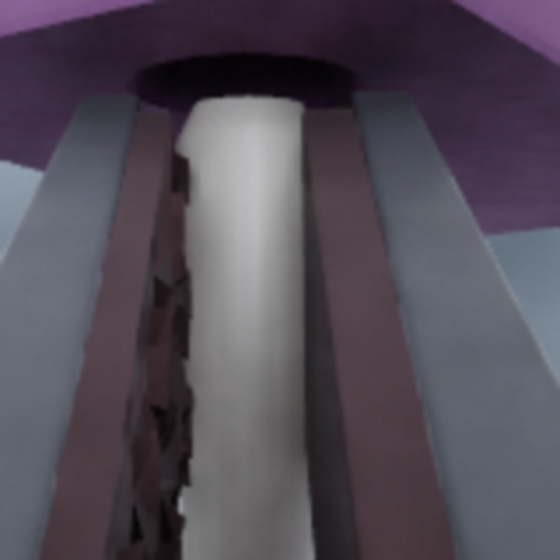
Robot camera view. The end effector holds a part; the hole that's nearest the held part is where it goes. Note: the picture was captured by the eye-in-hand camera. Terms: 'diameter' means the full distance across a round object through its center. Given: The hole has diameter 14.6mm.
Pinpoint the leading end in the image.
x=249, y=96
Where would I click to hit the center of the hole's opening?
x=245, y=87
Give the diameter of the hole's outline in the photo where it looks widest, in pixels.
240
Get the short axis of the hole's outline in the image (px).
65
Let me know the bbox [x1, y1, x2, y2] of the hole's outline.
[125, 52, 365, 117]
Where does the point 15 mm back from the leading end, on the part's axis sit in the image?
x=248, y=338
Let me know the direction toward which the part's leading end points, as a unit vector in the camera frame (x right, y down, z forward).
[0.00, -1.00, -0.05]
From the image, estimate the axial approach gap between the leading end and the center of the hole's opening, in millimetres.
0.6
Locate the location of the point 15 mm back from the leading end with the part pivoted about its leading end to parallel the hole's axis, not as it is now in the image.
x=250, y=337
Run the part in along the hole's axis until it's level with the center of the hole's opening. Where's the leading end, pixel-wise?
x=249, y=87
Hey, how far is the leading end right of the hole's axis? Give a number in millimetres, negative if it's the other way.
0.2
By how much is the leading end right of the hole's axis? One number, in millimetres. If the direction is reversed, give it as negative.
0.2
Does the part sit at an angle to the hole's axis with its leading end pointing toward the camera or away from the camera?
Toward
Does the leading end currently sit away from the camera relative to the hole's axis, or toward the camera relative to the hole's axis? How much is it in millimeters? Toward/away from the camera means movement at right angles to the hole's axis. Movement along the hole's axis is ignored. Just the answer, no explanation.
0.0 mm
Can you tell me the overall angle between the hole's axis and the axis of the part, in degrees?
7
